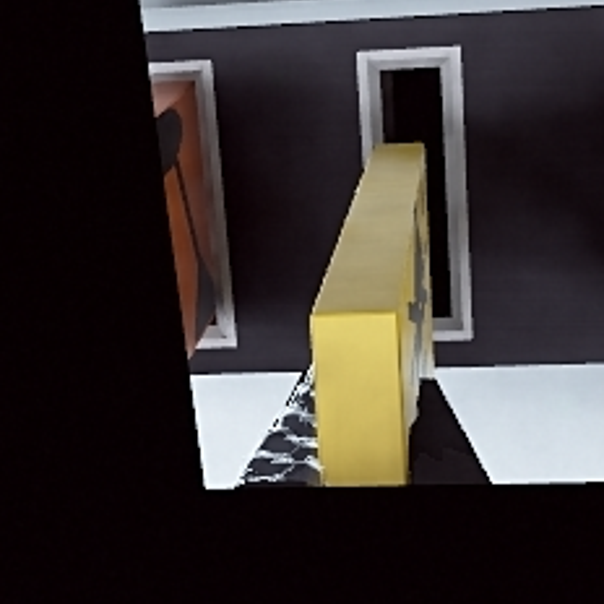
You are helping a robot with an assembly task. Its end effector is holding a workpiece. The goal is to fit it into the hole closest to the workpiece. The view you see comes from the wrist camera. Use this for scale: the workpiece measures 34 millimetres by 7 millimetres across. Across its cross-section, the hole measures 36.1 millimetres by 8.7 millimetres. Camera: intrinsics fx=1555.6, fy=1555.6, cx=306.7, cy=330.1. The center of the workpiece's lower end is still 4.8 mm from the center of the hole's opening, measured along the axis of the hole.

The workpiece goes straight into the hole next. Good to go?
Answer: Not yet. Swing the workpiece's tail end 3° down in the image, pivoting on its leading end. Move the workpiece 1.2 mm right and 8.4 mm up in the image. Then guide it straight in.
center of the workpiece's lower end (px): (404,266)
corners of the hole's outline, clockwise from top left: (369,65), (446,60), (460,327), (386,330)
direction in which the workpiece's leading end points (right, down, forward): [0.09, -0.26, 0.96]
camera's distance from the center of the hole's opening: 21.7 cm
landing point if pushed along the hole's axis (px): (406,257)
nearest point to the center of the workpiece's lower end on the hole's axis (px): (414,207)
